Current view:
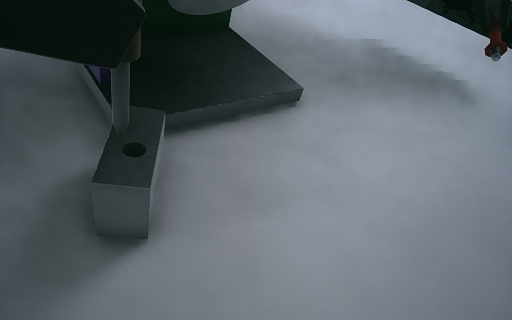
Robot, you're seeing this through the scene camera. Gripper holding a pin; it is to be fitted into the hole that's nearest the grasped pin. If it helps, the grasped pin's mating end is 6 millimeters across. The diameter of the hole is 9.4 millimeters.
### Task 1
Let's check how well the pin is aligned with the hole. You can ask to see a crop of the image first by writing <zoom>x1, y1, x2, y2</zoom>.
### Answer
<zoom>50, 60, 180, 190</zoom>
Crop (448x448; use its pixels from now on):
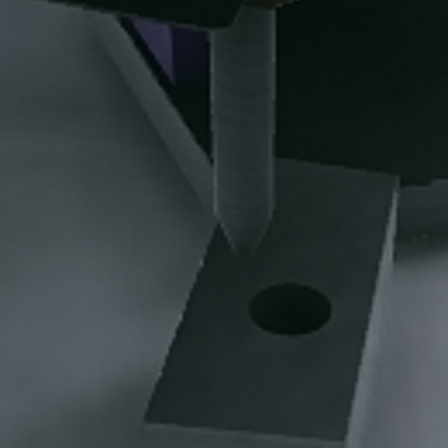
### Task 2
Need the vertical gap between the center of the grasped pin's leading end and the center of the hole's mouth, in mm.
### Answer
7.8
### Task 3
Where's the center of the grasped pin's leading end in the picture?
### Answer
[244, 253]
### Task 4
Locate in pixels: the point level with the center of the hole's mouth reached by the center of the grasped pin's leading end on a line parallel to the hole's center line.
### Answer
[245, 303]
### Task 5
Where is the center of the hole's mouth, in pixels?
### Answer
[290, 309]
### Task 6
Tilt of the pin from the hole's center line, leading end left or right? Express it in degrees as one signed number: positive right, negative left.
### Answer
-1
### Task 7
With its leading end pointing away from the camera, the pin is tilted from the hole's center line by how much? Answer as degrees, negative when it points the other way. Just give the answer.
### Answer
1
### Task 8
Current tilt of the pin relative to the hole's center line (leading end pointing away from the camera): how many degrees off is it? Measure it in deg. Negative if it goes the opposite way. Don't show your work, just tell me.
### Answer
1
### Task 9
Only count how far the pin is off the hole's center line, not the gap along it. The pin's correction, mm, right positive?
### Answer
5.0 mm
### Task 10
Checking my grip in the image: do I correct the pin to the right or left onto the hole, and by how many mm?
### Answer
Right, 5.0 mm
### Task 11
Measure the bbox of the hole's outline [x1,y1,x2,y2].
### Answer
[249, 283, 331, 335]
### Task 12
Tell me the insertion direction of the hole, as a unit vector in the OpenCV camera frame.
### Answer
[-0.24, 0.72, 0.65]
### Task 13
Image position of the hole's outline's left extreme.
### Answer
[248, 309]
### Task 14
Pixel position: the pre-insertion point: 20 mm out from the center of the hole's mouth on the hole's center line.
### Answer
[291, 174]
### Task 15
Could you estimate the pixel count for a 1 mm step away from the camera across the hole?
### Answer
5.6
